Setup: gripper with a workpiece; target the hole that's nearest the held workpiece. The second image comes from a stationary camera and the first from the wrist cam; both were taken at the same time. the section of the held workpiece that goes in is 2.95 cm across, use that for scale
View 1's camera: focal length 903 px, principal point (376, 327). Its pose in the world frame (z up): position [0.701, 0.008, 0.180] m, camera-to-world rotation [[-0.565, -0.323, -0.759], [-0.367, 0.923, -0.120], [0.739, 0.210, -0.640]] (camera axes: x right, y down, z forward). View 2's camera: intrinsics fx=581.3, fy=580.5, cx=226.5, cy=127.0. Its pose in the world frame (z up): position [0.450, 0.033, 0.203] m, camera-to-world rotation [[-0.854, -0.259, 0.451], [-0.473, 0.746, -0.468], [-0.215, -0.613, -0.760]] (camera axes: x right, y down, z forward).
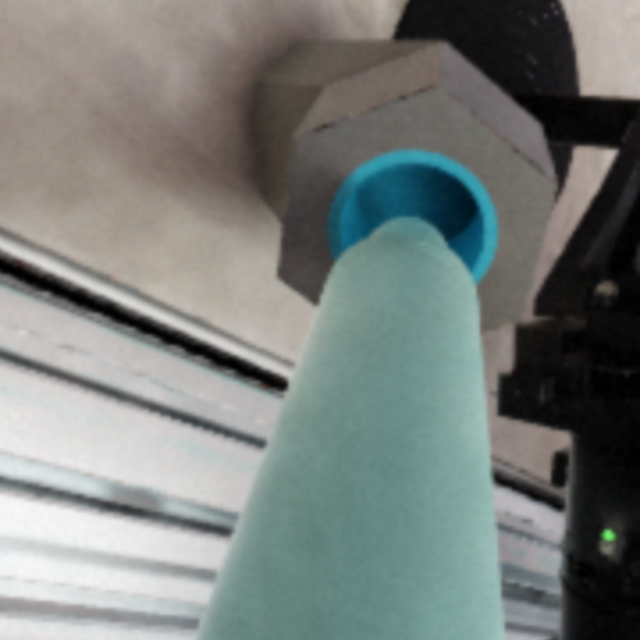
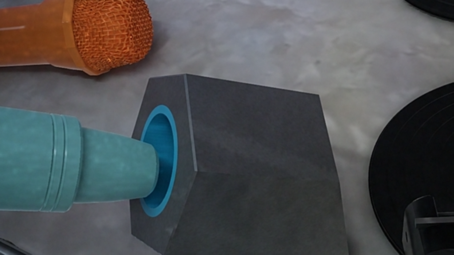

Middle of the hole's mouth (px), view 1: (411, 233)
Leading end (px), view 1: (407, 252)
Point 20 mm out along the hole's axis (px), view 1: (406, 269)
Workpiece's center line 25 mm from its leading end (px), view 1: (400, 299)
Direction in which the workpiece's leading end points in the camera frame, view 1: [0.08, -0.44, 0.89]
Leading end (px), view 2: (151, 170)
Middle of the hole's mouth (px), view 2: (155, 160)
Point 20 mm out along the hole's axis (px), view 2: (95, 155)
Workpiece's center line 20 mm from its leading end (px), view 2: (90, 165)
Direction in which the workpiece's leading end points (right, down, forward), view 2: [0.89, 0.11, 0.45]
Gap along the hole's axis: 2 mm
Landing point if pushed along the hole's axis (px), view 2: (156, 171)
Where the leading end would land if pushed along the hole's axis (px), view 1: (407, 249)
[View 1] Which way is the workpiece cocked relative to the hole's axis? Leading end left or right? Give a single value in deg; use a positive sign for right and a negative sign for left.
-0.2
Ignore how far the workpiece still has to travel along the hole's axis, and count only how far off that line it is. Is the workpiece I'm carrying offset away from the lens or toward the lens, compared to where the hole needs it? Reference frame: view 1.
It's offset away from the lens.
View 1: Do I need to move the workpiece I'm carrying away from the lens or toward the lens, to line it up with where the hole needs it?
I need to move it toward the lens.
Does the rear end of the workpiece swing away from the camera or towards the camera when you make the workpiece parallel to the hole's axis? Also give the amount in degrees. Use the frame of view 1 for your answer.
0.6° away
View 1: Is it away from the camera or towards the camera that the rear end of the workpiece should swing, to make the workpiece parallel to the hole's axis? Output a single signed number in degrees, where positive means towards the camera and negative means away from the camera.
-0.6
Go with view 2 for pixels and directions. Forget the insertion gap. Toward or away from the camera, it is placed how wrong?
Too much toward the camera
